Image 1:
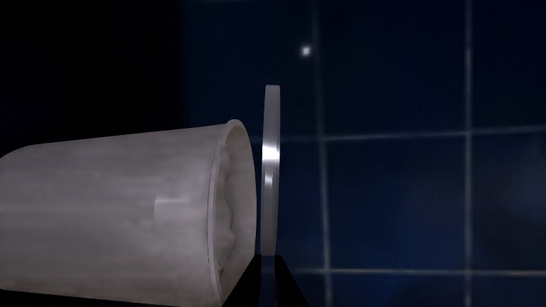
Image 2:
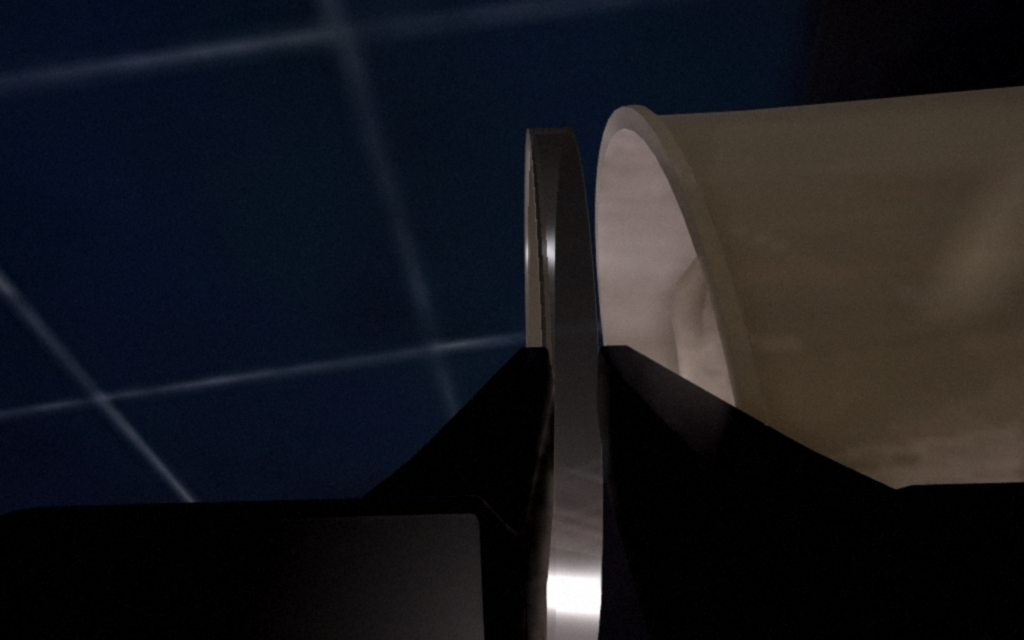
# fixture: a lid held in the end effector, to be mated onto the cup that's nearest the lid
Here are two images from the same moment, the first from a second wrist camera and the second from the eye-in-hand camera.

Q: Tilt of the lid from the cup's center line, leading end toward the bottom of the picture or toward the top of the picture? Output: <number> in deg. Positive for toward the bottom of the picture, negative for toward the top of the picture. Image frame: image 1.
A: -2.8
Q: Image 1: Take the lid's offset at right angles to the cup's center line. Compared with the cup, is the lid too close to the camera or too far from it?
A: Too far
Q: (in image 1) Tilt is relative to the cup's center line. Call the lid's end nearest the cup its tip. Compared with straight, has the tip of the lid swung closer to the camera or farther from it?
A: closer
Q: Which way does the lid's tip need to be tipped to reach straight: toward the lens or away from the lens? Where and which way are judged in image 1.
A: Away from the lens, by 6.5°.
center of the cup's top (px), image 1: (242, 210)
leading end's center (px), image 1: (264, 168)
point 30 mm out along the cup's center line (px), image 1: (290, 209)
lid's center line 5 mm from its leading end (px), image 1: (271, 168)
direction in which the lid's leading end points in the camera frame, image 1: [-1.00, -0.03, -0.01]
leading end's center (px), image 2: (570, 391)
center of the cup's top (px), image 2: (655, 425)
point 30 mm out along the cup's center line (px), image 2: (490, 451)
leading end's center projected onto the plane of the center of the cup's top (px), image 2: (621, 384)
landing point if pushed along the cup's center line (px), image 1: (248, 169)
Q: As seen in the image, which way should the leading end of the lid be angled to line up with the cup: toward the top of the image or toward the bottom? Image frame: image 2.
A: top
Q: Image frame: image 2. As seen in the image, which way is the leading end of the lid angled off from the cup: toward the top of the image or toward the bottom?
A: bottom
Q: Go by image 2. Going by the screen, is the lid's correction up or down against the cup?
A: The correction is down on the screen.
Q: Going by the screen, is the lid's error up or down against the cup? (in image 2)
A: The error is up on the screen.
